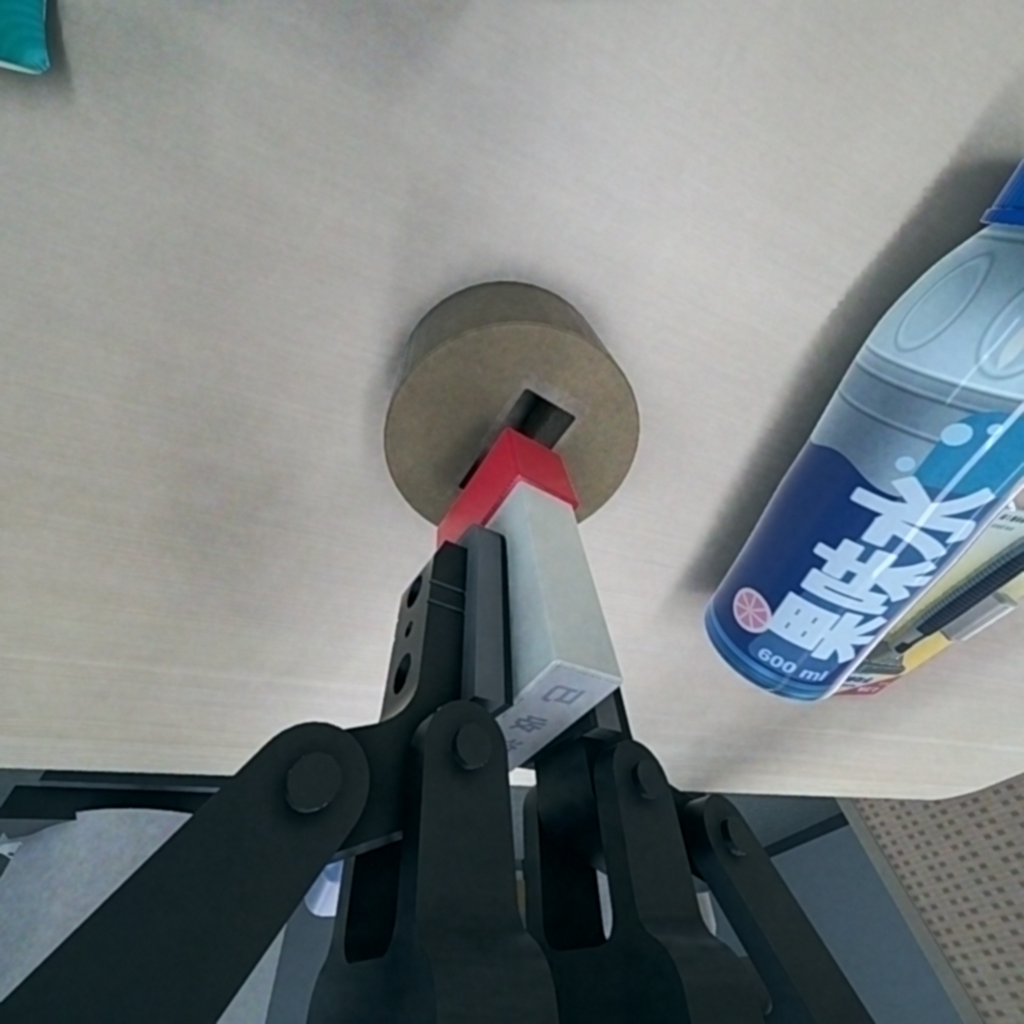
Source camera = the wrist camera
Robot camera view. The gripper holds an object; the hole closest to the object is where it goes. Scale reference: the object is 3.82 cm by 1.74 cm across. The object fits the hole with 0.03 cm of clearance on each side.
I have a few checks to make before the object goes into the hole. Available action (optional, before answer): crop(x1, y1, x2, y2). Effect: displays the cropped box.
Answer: crop(290, 380, 850, 940)
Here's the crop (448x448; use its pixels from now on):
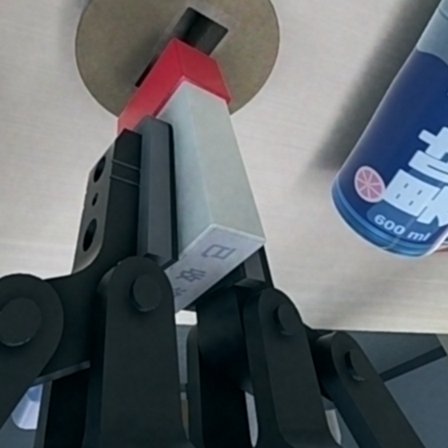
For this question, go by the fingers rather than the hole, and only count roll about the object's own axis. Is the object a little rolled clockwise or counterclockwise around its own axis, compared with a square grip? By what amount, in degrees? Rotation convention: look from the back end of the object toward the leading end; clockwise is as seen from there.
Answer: 0°
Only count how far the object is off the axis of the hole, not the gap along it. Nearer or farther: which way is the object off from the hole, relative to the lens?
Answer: Farther
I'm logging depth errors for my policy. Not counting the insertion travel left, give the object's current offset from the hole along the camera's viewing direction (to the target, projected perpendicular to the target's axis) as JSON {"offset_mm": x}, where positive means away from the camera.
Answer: {"offset_mm": 1.3}
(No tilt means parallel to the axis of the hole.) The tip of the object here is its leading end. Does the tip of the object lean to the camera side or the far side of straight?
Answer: It leans to the far side, by 2°.
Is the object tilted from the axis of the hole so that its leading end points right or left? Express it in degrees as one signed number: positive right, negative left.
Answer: -1
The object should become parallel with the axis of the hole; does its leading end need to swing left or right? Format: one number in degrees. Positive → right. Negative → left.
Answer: 1
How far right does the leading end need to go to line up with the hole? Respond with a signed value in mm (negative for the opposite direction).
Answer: 7.0
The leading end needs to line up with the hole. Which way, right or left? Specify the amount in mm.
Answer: right, 7.0 mm
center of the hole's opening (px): (179, 59)
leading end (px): (164, 91)
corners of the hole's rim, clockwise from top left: (188, 5), (229, 29), (172, 102), (133, 85)
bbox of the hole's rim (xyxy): [133, 5, 229, 102]
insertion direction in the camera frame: [-0.10, -0.64, 0.76]
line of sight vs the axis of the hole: 33°
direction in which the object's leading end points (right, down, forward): [-0.11, -0.61, 0.79]
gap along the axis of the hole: 17.1 mm
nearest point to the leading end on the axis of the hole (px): (184, 85)
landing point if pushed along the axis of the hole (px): (161, 64)
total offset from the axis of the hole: 7.1 mm
